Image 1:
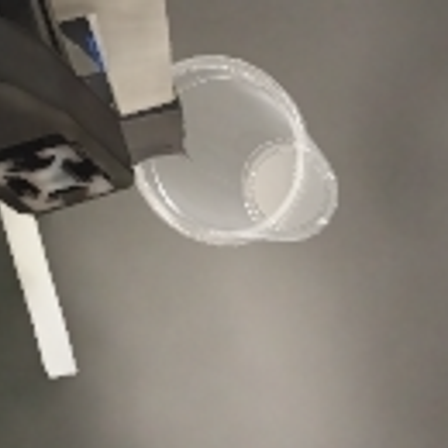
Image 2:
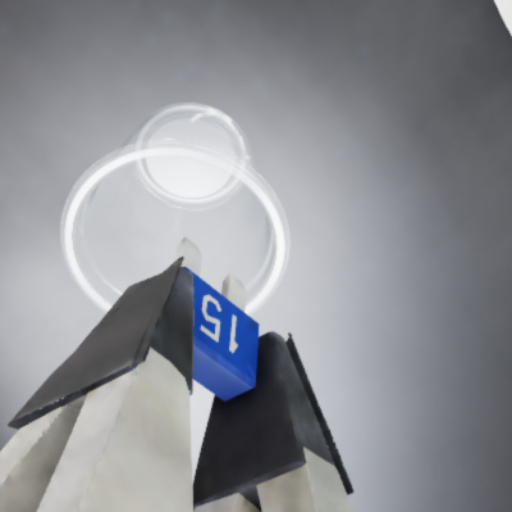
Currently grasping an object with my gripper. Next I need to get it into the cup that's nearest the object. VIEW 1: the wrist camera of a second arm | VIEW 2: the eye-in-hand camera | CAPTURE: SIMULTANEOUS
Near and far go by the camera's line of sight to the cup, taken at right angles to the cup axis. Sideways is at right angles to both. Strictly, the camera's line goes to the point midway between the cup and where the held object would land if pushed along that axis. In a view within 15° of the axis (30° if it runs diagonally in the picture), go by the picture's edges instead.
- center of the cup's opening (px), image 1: (217, 150)
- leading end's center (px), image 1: (178, 131)
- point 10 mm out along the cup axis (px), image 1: (191, 136)
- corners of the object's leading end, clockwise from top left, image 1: (163, 100), (169, 99), (193, 161), (187, 163)
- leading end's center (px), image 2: (213, 259)
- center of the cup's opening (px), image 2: (174, 246)
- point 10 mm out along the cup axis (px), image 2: (168, 277)
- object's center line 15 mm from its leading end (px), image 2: (206, 325)
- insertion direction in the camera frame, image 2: [0.05, -0.43, 0.90]
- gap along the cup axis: 3.2 mm
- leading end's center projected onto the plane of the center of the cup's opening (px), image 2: (214, 250)
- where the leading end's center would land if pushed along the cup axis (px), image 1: (187, 135)
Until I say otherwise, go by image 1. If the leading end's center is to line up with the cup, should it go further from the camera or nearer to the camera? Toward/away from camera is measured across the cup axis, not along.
nearer
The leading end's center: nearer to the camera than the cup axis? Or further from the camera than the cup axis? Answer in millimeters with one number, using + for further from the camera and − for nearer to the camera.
7.7
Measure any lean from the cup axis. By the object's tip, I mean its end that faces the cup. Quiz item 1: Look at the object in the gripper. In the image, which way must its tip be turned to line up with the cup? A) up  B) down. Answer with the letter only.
A
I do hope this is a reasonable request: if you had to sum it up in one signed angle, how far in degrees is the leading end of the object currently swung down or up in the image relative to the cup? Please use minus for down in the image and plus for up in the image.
-12.7°
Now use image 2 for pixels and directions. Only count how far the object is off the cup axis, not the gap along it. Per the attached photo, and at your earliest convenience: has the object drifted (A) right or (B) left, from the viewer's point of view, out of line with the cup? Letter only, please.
A
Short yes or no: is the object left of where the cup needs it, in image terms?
No
